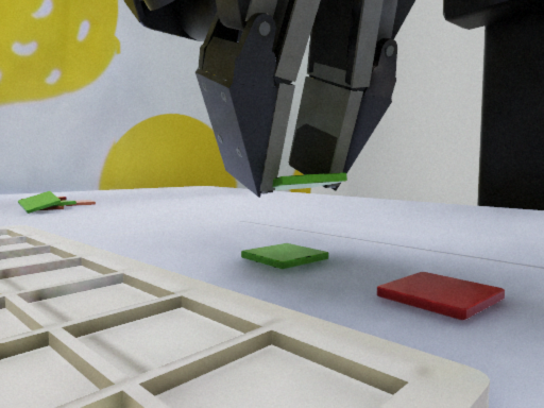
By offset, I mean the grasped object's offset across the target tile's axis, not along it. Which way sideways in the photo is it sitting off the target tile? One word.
right

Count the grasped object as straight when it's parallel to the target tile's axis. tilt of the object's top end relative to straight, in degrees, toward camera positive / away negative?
-6.5°

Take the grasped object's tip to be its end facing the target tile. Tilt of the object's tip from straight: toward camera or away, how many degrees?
Toward, 6.5°

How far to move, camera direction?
13 mm away from the camera.

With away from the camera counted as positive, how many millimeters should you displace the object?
13 mm

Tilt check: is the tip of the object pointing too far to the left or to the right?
right
